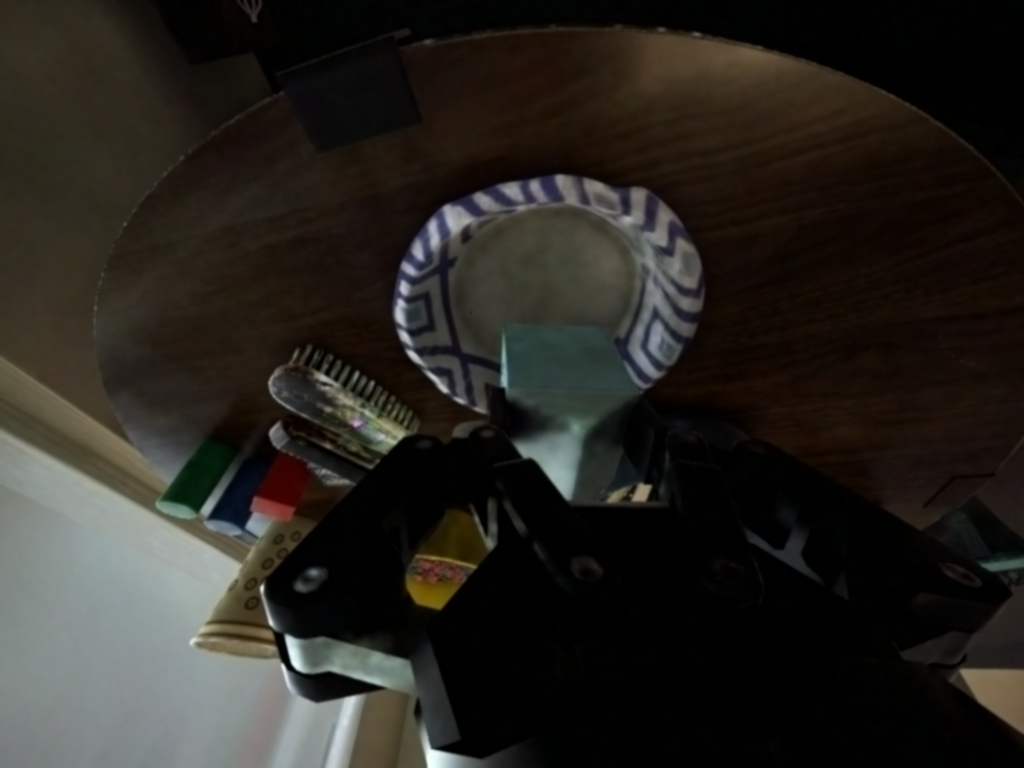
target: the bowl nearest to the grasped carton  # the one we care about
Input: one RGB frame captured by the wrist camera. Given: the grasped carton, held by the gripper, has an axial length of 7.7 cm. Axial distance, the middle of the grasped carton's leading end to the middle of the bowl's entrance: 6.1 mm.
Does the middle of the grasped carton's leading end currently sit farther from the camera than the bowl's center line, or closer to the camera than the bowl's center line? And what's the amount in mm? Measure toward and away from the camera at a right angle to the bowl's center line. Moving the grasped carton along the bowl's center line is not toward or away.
Farther, 18.4 mm

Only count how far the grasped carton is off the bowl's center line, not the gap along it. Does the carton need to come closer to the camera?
Yes.

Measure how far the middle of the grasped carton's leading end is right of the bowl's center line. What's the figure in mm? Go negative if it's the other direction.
+2.5

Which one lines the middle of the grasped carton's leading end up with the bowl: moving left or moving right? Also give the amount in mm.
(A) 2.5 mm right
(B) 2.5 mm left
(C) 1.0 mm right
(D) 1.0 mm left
B

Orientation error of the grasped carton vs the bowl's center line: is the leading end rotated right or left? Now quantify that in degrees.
Left, 6°

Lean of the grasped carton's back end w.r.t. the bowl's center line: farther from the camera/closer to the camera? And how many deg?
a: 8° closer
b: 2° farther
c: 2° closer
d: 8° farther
a

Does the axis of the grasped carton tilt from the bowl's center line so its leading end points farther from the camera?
Yes

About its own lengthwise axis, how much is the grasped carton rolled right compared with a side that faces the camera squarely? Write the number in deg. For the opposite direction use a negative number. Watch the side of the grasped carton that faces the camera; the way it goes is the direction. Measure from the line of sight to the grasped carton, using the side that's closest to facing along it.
+15
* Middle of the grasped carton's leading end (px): (549, 367)
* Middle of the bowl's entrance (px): (543, 332)
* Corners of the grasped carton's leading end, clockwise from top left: (502, 322), (605, 324), (588, 405), (500, 405)
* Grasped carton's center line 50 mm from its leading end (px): (563, 434)
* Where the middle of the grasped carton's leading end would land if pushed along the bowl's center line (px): (549, 359)
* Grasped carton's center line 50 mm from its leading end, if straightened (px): (551, 445)
